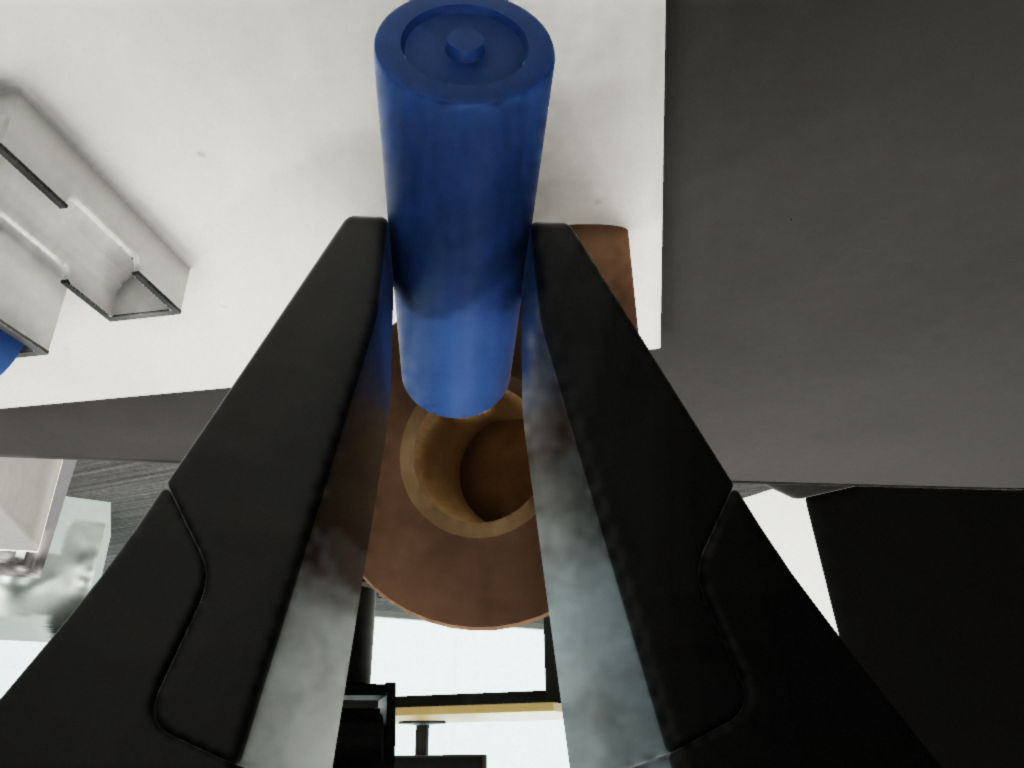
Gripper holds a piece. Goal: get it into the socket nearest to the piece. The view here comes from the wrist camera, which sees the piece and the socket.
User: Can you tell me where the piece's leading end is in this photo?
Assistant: (456, 375)

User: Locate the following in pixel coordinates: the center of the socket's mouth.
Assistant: (478, 452)

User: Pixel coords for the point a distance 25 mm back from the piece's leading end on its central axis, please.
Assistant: (460, 253)

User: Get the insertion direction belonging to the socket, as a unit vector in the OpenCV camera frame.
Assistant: [0.18, 0.22, 0.96]

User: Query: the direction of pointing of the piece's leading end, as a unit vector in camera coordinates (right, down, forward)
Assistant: [-0.08, 0.52, 0.85]

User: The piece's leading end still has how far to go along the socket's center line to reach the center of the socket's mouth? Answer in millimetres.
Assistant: Can't tell exactly when looking along the axis: about 4 to 16 mm. A side view would help.

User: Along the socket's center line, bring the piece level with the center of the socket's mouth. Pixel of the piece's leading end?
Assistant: (476, 393)

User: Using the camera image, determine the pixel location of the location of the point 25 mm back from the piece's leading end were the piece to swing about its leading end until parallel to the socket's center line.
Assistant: (397, 320)

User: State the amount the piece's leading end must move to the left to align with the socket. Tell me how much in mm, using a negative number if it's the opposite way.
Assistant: -0.4

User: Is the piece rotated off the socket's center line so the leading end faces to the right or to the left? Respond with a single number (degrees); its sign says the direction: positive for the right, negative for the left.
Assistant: -14

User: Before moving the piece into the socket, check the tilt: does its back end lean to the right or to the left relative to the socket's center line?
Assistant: right

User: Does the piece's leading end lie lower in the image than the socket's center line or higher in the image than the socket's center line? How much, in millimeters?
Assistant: higher, 9.1 mm

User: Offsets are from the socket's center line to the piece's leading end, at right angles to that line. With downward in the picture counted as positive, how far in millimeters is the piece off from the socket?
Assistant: -9.1 mm

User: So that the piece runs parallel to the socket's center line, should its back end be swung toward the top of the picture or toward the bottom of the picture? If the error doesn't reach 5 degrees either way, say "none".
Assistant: down

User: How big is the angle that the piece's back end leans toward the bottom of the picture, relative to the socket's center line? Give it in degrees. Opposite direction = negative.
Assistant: -19
